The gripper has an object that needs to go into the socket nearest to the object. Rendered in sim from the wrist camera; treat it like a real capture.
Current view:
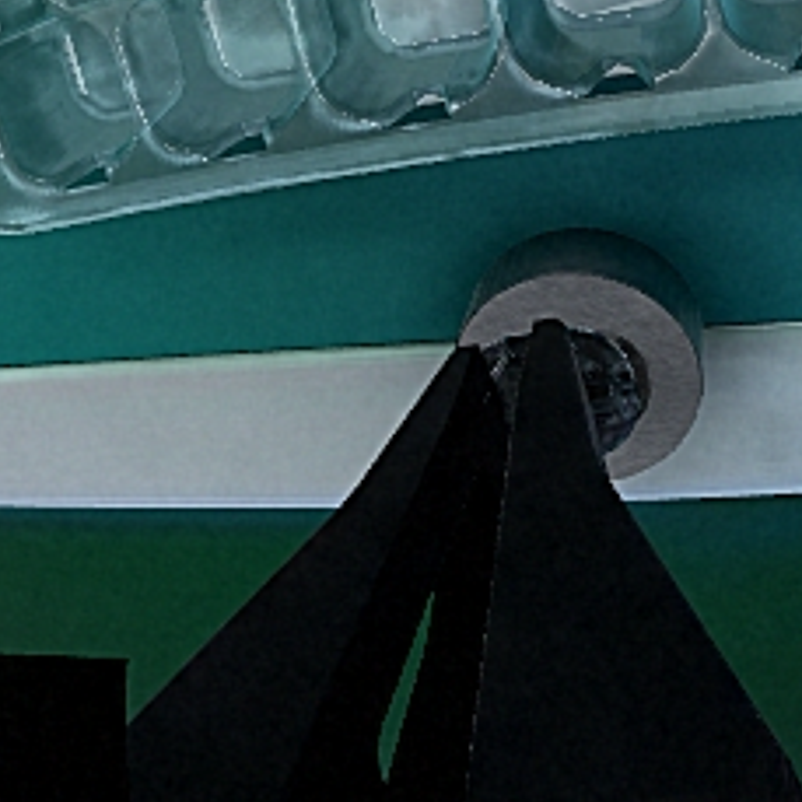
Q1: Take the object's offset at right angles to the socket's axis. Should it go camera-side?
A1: No.
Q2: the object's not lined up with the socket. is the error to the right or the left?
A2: to the left
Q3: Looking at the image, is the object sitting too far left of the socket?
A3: Yes
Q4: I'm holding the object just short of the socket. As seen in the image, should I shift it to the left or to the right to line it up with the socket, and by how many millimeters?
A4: To the right, 4 mm
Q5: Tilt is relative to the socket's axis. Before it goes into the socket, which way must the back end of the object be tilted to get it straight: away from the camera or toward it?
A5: The back end must be tilted 7° away from the camera.
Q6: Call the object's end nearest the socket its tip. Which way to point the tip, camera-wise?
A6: Toward the camera.
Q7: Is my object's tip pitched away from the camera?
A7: Yes.
